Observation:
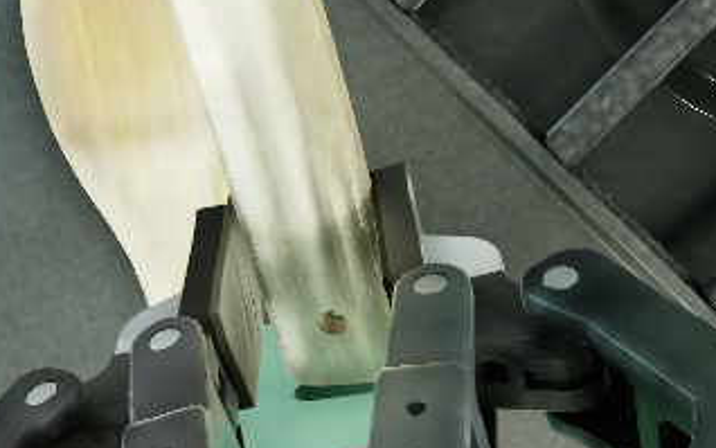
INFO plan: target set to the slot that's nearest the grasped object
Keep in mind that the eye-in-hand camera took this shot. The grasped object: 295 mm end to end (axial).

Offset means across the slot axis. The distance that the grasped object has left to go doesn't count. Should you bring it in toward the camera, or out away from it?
In toward the camera
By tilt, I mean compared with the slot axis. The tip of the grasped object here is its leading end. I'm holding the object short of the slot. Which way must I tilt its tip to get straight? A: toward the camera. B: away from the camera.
A
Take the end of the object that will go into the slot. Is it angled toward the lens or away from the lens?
Away from the lens
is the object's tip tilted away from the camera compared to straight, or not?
yes
